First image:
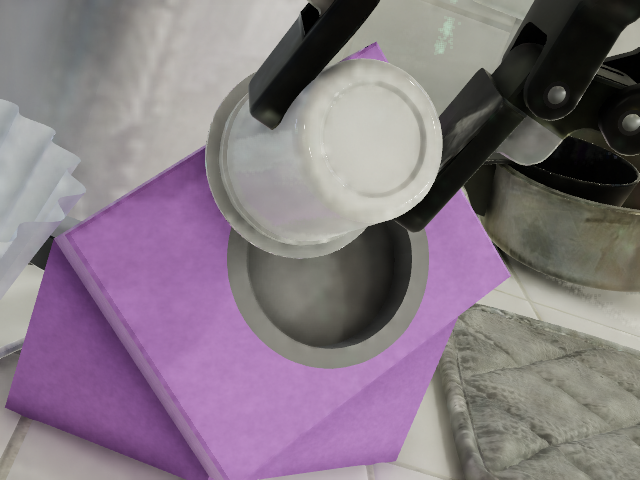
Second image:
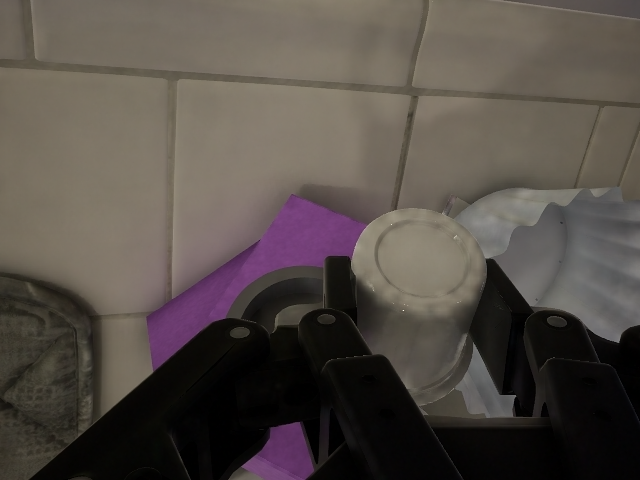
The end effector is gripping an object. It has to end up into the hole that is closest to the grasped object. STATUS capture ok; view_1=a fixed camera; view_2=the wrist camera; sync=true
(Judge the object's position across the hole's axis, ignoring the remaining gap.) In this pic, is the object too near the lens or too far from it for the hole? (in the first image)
Too near

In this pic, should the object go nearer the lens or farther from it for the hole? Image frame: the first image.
Farther

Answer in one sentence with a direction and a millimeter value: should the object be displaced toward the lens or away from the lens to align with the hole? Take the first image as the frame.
It should be displaced 13.9 mm away from the lens.

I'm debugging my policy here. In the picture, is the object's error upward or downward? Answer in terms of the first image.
Upward

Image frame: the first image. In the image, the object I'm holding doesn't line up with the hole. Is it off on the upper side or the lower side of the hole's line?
upper
